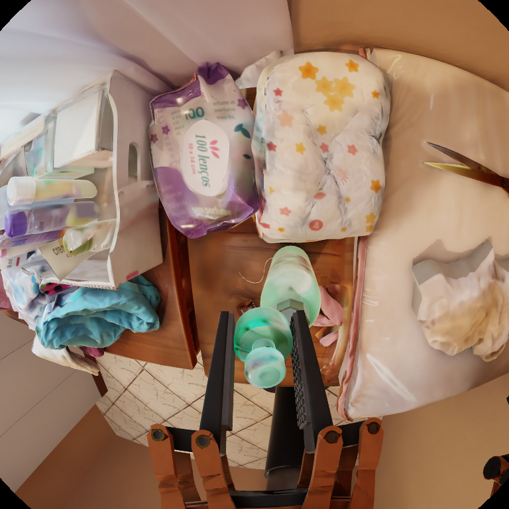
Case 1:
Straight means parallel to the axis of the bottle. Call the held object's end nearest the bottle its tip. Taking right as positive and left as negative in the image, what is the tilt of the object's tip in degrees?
-8.9°

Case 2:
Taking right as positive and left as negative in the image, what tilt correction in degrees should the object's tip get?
8.9°

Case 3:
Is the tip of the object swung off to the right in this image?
No.

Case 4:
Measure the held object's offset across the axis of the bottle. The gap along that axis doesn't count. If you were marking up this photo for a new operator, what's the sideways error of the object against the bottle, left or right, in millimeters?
Left, 18.0 mm

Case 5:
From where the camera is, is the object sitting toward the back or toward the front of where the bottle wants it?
front
